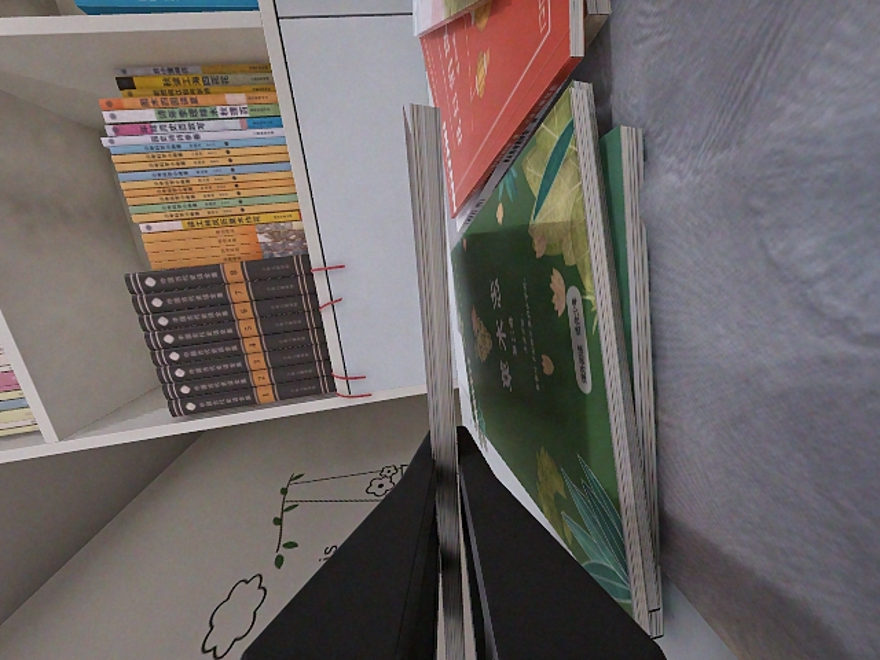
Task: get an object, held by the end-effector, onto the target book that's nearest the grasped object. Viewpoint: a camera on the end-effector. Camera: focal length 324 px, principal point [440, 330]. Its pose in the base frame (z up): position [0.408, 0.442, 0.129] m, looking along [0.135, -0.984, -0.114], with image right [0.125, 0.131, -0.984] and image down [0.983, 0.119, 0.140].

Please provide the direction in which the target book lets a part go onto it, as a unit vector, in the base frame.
[0.00, 0.00, -1.00]

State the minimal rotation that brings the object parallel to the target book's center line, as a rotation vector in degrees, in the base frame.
[-9, 4, 0]

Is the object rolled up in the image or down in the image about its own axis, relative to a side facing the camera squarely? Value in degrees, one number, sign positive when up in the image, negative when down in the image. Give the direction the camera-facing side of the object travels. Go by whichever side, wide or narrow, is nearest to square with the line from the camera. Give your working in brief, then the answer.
Across its leading end, its midline runs from [444, 207] to [456, 474]
Square to the camera, that would run from [445, 218] to [457, 491]
So it's rolled about 14° down in the image
=> -14

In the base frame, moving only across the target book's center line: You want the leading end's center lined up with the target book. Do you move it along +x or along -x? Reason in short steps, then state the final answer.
Move down in the image ≈ 0.6 mm, along [0.98, 0.21, 0.00]
Move farther from the camera ≈ 8.9 mm, along [0.21, -0.98, 0.00]
x: 0.6 × 0.98 + 8.9 × 0.21 = 2.5 mm
=> +x

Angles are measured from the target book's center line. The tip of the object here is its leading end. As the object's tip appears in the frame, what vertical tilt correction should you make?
Tip tilted up

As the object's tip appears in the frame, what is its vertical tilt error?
Tip tilted down

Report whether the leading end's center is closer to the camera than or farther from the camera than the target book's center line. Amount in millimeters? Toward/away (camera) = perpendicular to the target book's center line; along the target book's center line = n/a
Unclear from this view: probably between 17.0 mm closer and 3.0 mm closer. I'd look again from closer, or from another side.

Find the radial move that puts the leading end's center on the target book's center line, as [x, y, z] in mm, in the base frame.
[2.4, -8.6, 0.0]

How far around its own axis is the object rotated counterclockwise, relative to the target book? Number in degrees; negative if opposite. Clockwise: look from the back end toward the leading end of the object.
-8

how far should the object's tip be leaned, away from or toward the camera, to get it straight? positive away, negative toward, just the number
+8°
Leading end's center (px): [451, 351]
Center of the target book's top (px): [494, 345]
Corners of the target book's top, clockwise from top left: [569, 82], [636, 644], [472, 420], [450, 252]
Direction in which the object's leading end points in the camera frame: [1.00, -0.05, -0.03]
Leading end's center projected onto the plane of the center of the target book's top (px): [497, 344]
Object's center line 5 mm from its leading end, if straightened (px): [443, 352]
